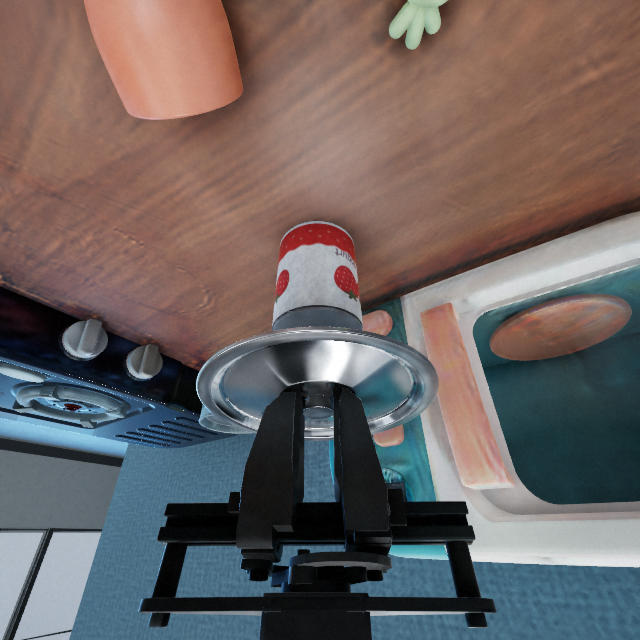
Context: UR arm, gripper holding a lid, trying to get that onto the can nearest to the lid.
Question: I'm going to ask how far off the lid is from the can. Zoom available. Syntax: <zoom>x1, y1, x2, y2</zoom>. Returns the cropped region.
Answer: <zoom>190, 230, 490, 530</zoom>
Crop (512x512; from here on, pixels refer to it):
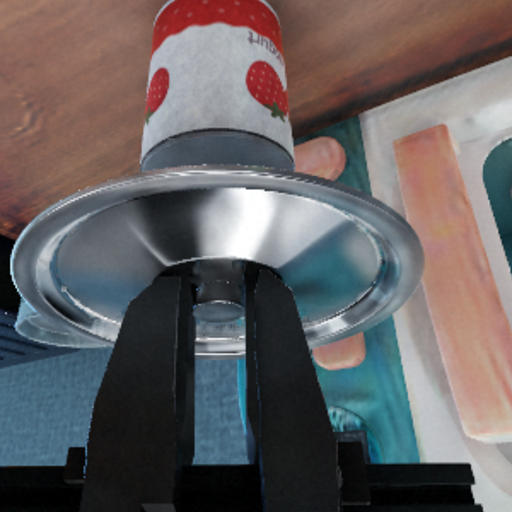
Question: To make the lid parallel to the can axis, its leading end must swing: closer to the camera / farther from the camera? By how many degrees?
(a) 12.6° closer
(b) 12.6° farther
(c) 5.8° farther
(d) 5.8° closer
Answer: d
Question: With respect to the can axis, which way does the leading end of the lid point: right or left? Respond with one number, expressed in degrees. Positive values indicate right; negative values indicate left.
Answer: -0.1
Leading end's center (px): [218, 277]
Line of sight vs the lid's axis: 63.3°
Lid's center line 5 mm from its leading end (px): [218, 295]
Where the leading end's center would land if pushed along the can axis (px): [218, 174]
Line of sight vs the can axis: 59.4°
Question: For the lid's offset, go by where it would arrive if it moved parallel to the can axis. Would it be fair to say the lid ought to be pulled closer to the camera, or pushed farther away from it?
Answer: pushed
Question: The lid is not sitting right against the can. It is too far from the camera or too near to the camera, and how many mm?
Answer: Too near to the camera, by 3.9 mm.
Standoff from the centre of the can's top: 30.5 mm
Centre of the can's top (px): [218, 181]
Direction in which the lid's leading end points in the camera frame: [-0.01, -0.77, 0.63]
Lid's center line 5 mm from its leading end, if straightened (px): [218, 296]
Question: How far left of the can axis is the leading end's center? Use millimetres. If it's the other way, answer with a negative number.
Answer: 0.0
